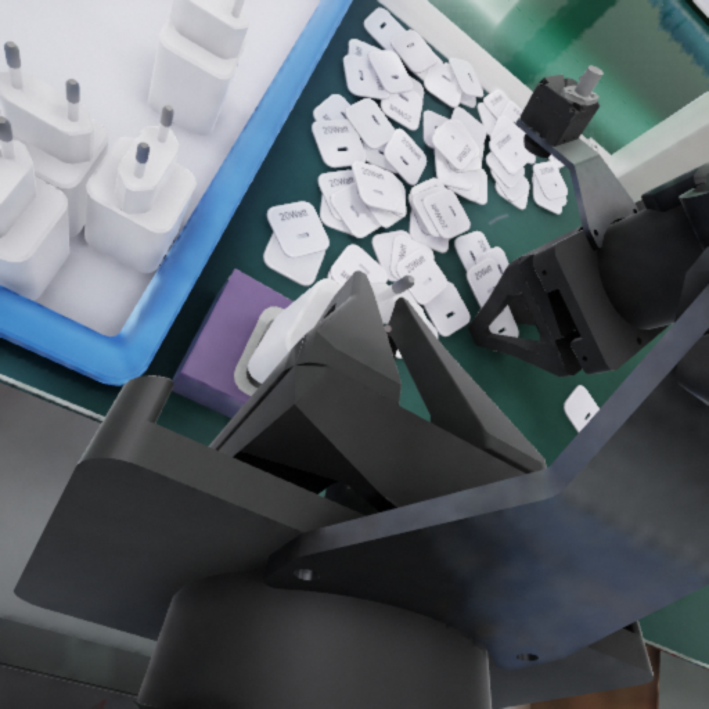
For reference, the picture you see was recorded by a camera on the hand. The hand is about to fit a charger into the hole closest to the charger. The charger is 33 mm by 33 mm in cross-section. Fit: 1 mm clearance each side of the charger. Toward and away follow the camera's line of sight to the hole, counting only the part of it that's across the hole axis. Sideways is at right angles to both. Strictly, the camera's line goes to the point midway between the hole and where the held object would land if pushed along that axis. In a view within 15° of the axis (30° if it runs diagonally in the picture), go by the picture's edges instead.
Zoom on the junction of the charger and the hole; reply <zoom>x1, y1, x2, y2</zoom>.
<zoom>170, 210, 480, 520</zoom>
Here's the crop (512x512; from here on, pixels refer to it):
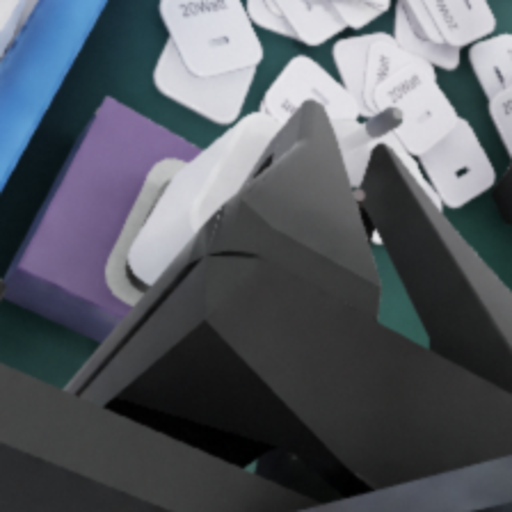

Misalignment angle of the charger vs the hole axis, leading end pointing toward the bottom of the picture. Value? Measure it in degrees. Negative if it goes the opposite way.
-1

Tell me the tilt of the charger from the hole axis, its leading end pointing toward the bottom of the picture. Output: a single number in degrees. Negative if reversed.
-1

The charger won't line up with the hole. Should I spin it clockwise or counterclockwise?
Spin it 6° counterclockwise.

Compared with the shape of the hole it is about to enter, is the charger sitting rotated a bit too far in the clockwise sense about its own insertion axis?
Yes

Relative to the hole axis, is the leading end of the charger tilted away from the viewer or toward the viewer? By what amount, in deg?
Away, 1°

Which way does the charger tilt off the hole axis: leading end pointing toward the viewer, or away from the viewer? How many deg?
Away, 1°

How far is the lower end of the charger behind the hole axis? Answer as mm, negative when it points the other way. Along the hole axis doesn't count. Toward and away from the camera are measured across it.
-5.9

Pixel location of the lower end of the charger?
(206, 248)

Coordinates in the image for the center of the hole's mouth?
(200, 252)

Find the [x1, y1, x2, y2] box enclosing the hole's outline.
[117, 168, 275, 337]

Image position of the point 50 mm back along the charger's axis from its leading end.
(297, 198)

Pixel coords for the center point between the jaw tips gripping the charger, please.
(332, 144)

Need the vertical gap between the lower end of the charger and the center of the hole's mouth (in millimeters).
16.8 mm
